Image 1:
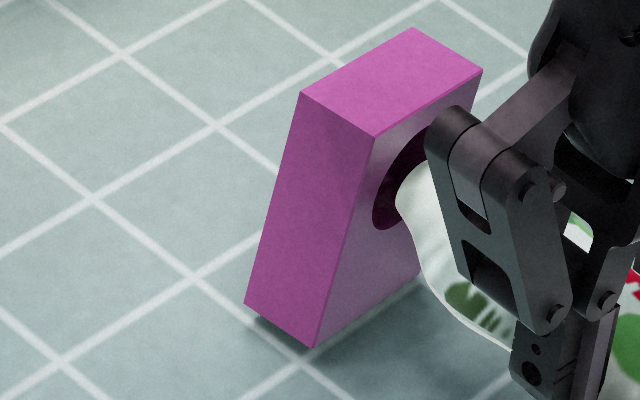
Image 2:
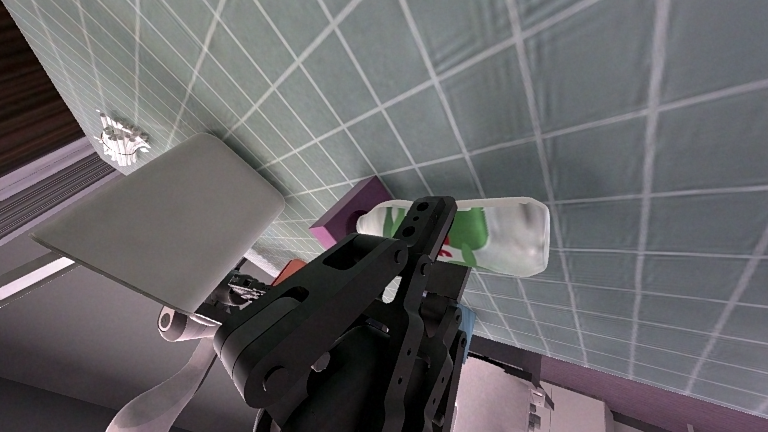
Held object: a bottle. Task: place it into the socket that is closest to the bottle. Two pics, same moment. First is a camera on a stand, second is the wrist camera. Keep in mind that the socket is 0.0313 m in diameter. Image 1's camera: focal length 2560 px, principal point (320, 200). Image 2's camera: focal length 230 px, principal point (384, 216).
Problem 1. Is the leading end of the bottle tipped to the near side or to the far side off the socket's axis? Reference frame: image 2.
near side
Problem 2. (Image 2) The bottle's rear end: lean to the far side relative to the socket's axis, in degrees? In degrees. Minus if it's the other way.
7
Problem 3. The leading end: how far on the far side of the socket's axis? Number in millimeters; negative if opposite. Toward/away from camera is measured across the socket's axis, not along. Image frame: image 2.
0.5
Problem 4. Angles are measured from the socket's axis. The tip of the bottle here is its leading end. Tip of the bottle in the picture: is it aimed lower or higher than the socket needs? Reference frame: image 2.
higher
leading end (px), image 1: (417, 183)
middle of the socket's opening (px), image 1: (409, 176)
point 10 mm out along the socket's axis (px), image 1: (441, 196)
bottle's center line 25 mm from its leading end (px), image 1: (485, 240)
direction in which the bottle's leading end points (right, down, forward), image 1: [-0.66, -0.57, 0.49]
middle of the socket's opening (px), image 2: (362, 229)
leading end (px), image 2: (363, 225)
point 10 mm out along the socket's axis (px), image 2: (370, 228)
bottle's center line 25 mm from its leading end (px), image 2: (388, 227)
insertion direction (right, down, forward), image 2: [-0.68, 0.11, 0.72]
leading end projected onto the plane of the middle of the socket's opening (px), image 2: (362, 225)
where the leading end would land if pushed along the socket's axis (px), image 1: (412, 180)
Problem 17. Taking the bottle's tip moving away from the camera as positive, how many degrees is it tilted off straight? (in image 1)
8°
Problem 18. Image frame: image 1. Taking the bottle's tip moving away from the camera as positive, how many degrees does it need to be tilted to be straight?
-8°
